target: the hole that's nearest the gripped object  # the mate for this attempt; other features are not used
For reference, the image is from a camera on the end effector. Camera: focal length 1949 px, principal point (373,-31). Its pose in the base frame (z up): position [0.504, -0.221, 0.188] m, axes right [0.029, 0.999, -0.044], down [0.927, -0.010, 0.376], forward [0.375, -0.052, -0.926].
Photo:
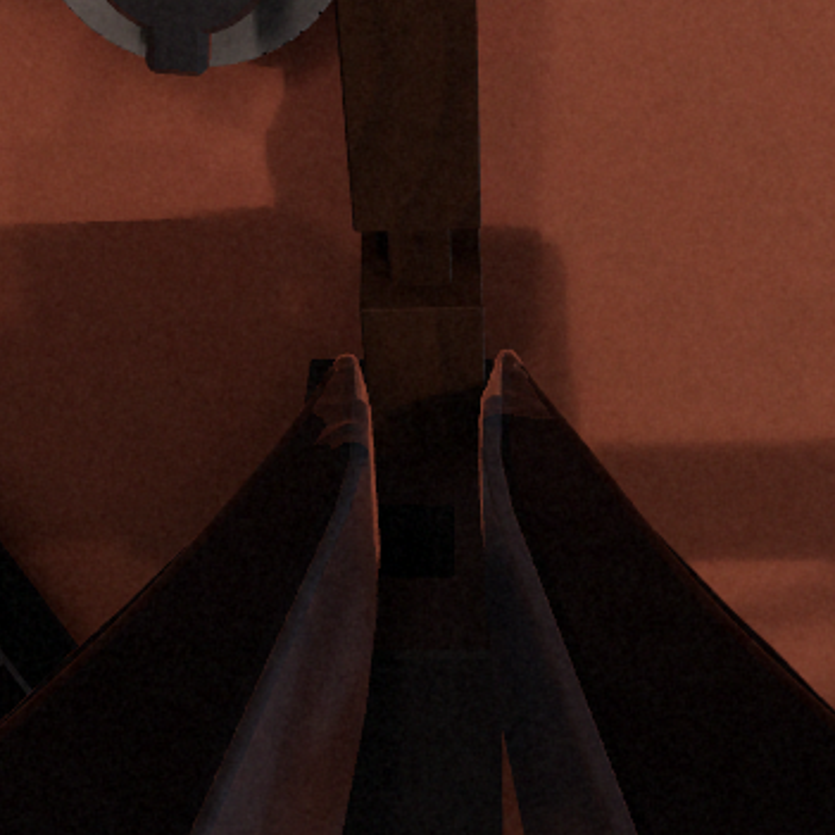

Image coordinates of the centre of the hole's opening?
(398,540)
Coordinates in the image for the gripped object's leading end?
(428,409)
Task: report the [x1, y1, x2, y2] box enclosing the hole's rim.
[339, 504, 454, 577]
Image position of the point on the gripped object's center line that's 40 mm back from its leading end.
(411,83)
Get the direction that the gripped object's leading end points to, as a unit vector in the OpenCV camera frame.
[0.05, 0.77, 0.64]
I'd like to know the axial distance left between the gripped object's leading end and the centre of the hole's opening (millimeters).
21.6 mm
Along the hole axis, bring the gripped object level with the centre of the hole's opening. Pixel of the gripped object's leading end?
(432,603)
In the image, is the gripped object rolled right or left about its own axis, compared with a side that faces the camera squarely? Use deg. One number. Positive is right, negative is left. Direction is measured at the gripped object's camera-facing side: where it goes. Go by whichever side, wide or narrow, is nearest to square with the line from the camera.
-2
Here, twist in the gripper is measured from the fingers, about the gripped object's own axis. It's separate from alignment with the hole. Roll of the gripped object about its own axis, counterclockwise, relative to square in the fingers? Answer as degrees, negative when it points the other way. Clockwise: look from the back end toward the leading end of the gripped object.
+1
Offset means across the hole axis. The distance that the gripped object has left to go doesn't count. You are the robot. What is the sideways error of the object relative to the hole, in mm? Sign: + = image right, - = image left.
+3.1 mm
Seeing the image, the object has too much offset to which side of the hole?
The right
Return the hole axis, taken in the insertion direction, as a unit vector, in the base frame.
[1.00, 0.00, 0.00]
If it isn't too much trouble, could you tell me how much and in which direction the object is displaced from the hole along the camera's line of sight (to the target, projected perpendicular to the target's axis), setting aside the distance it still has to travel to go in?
9.3 mm toward the camera
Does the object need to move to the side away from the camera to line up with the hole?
Yes
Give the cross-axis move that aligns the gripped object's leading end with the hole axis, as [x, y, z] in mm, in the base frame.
[0.0, -3.5, -9.2]
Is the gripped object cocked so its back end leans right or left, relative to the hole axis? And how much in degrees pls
Left, 1°
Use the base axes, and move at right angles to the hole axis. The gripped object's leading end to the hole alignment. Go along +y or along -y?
-y
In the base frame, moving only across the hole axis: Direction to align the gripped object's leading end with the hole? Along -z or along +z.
-z
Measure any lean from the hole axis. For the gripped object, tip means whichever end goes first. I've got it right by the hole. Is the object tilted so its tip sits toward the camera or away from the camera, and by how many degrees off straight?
Tip away from the camera, 18°
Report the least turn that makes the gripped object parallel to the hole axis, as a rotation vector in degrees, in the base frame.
[0, -18, -1]
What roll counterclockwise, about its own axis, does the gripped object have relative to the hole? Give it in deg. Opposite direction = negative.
+1
